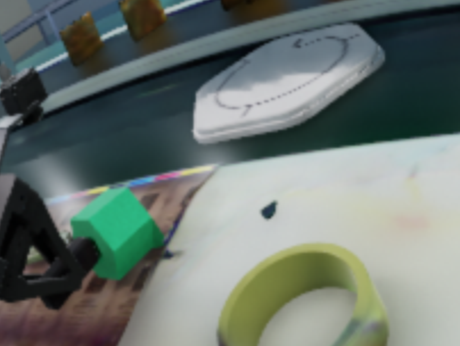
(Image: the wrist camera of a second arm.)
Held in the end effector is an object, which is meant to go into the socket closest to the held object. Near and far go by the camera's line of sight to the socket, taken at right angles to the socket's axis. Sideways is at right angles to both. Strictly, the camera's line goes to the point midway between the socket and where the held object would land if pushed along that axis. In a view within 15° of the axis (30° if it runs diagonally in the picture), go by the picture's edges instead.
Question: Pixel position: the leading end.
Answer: (89, 246)
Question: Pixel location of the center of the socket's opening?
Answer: (93, 250)
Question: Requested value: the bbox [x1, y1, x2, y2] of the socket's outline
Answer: [81, 236, 106, 263]
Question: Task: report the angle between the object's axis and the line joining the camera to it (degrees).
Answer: 65
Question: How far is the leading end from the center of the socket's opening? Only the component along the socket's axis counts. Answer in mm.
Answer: 1.2 mm
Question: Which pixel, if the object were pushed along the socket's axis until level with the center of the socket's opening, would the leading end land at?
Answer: (90, 245)
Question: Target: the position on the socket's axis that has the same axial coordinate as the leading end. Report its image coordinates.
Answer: (92, 251)
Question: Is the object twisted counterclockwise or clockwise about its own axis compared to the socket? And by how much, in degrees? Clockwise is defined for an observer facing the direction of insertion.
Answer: Unclear from this view: somewhere between 33° clockwise and 4° counterclockwise. A closer look or another angle would help.
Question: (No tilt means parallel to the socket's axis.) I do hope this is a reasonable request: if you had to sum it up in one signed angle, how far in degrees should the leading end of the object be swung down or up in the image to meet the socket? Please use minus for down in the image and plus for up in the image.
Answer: -5°
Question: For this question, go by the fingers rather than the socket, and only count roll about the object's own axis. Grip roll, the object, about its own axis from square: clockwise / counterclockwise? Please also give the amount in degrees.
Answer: Unclear from this view: probably between 9° clockwise and 27° counterclockwise. I'd look again from closer, or from another side.
